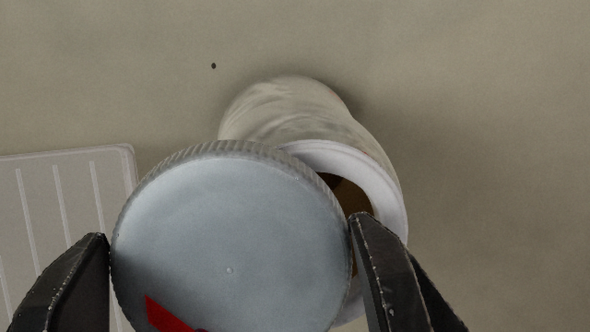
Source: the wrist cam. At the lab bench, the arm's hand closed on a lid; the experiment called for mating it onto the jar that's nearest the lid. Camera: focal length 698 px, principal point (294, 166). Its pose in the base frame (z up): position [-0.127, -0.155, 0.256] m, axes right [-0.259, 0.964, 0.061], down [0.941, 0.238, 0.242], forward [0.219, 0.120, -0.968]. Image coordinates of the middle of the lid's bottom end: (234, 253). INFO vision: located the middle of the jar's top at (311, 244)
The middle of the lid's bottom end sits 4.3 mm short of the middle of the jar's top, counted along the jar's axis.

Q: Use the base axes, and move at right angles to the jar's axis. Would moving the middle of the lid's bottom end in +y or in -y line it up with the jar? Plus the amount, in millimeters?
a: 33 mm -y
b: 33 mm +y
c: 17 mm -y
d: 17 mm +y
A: d

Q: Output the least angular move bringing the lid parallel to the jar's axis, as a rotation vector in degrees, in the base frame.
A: [-4, -1, 0]

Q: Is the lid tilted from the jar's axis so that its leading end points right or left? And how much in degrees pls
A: 4 degrees right

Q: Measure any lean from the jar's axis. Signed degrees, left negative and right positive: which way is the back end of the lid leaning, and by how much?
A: -4°

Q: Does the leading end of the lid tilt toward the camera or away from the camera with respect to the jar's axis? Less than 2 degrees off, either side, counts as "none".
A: none

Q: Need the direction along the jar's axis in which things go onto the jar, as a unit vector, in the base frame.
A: [0.00, 0.00, -1.00]
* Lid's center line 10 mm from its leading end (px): (229, 271)
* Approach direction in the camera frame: [-0.06, -0.24, 0.97]
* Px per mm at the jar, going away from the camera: 4.2
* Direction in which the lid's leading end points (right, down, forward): [0.01, -0.25, 0.97]
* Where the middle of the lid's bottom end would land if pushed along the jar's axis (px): (234, 246)
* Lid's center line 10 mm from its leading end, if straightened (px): (233, 271)
